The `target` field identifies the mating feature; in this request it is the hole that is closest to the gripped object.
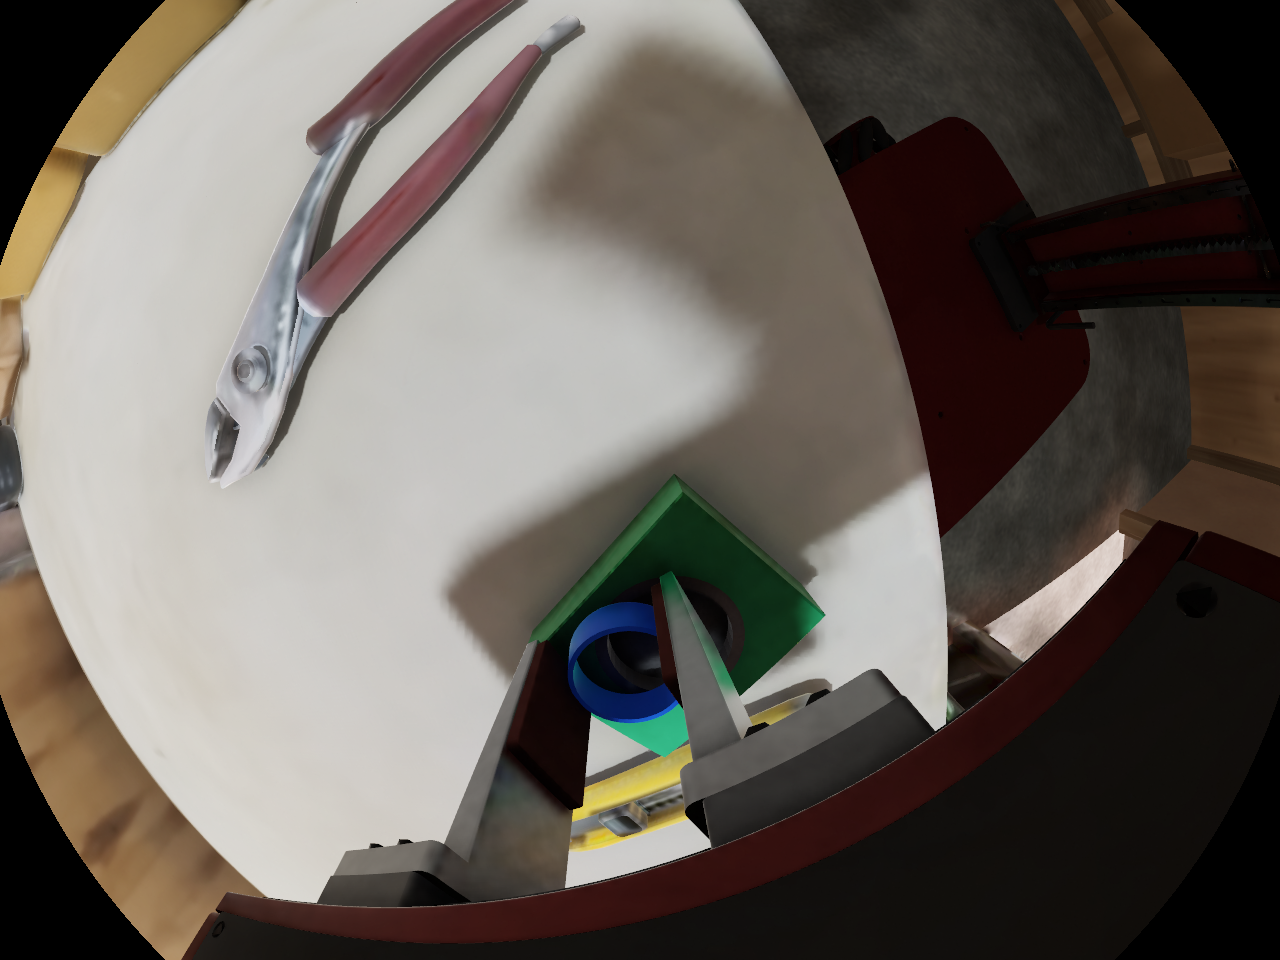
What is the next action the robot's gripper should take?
Move the gripped object 12 mm to the right and 2 mm nearer to the camera. Then push it straight in.
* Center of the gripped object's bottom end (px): (629, 652)
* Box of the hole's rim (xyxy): [607, 587, 732, 692]
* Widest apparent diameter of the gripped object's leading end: 118 px
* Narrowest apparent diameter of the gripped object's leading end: 96 px
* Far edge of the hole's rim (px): (673, 692)
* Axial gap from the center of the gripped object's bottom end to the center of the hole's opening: 1 mm
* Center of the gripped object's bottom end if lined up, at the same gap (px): (670, 644)
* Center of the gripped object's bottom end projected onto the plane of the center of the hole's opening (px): (629, 651)
